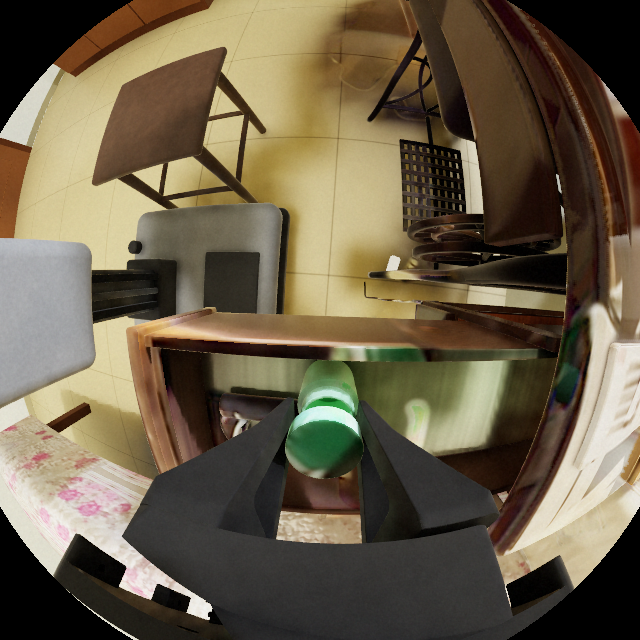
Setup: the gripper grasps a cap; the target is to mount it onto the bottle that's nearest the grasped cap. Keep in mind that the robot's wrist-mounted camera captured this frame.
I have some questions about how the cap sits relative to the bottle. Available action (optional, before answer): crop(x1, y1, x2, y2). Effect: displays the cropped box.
crop(280, 360, 390, 470)
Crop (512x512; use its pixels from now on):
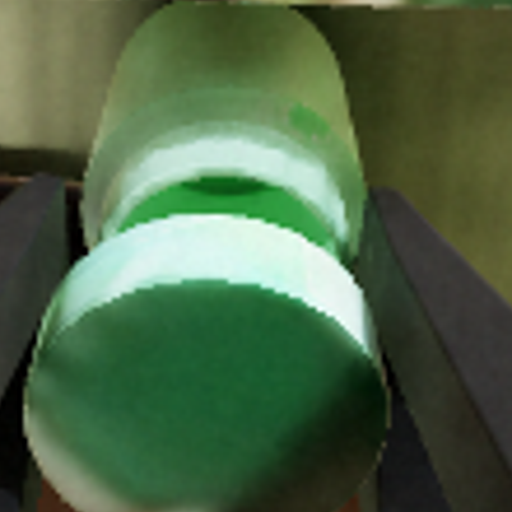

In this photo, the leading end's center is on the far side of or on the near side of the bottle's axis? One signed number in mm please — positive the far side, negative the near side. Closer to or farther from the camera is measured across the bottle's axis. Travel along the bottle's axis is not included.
2

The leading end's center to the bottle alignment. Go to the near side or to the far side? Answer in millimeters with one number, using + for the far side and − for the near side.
-2

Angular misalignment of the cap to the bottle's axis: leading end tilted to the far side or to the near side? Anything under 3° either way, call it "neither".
neither

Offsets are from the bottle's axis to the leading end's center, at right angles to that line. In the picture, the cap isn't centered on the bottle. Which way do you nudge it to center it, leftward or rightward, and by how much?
Rightward, 1 mm

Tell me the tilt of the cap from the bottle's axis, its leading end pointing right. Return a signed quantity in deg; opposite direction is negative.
-0.7
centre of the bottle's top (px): [221, 281]
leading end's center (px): [208, 355]
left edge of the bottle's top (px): [88, 274]
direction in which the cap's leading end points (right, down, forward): [0.03, -0.15, 0.99]
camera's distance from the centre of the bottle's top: 11.4 cm
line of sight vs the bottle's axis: 31.5°
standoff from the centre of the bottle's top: 9 mm
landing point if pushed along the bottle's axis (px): [211, 299]
